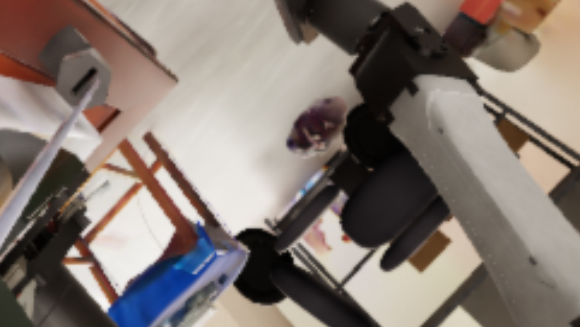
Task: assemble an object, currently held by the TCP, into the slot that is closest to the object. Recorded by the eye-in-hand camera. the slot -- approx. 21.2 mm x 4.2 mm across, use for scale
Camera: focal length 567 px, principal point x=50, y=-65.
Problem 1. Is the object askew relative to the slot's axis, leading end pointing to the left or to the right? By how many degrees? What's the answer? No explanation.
3° right
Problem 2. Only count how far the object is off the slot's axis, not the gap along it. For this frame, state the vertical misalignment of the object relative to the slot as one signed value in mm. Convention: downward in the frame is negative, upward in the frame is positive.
-5.9 mm
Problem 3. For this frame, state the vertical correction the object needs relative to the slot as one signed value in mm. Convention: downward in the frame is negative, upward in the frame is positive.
+5.9 mm
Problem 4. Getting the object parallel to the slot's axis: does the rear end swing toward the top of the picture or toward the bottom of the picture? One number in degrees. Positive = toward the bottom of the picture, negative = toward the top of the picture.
2
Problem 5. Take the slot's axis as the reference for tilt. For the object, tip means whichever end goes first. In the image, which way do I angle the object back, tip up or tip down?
Tip up
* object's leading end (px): x=87, y=93
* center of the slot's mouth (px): x=83, y=82
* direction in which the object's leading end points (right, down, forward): [0.15, 0.14, 0.98]
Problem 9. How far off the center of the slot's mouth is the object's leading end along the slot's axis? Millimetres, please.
Hard to tell when looking along the axis: roughly 0 to 32 mm. A look from the side would settle it.
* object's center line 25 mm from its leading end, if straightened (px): x=85, y=101
